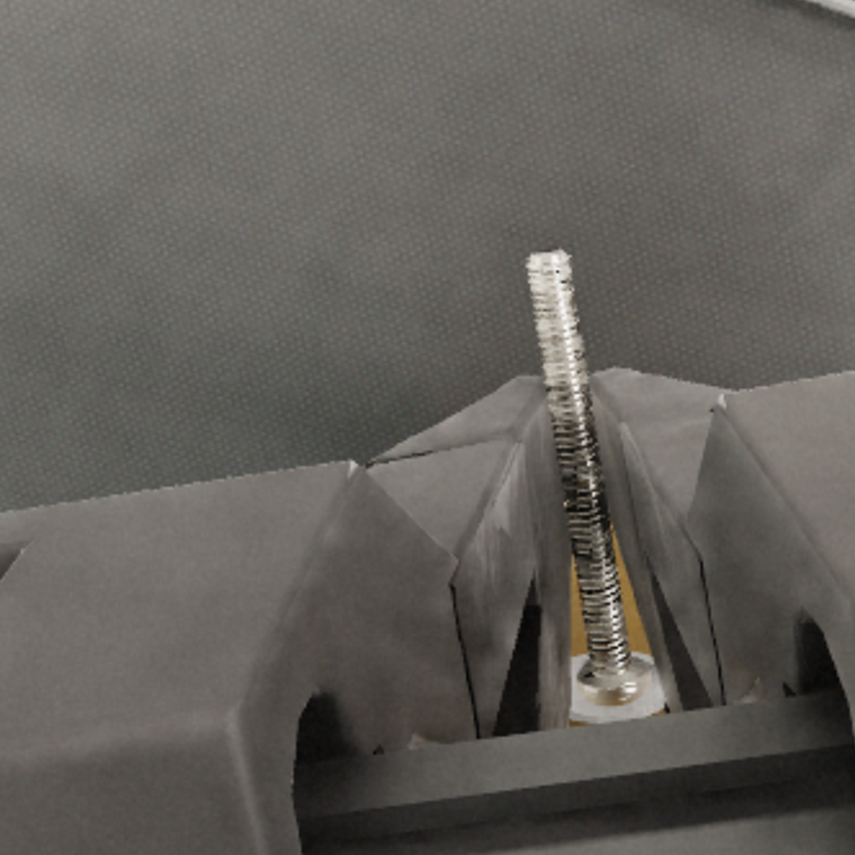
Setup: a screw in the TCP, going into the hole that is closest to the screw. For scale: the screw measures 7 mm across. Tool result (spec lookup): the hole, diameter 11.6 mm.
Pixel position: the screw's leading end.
(616, 697)
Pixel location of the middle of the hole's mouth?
(608, 685)
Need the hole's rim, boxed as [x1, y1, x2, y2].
[550, 656, 668, 716]
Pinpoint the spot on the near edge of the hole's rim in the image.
(610, 716)
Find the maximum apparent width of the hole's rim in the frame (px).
118
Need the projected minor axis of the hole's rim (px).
60
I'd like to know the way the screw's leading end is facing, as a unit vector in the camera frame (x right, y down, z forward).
[0.16, 0.98, 0.15]
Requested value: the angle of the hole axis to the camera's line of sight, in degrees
60.8
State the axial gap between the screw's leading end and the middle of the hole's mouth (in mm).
1.8
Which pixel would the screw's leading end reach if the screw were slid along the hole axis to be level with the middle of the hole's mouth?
(617, 714)
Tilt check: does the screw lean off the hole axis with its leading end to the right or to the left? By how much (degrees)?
4.3 degrees right
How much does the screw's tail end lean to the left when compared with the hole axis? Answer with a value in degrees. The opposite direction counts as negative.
4.3
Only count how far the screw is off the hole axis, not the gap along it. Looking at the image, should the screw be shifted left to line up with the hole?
Yes
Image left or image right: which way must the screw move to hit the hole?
Image left
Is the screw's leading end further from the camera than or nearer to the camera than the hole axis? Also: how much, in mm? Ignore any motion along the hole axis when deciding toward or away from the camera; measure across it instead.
5.6 mm nearer
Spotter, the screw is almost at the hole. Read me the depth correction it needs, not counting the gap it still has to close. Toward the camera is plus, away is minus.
-5.6 mm
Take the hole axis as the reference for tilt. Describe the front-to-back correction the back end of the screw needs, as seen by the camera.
Leaning toward the camera
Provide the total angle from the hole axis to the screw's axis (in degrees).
6.4
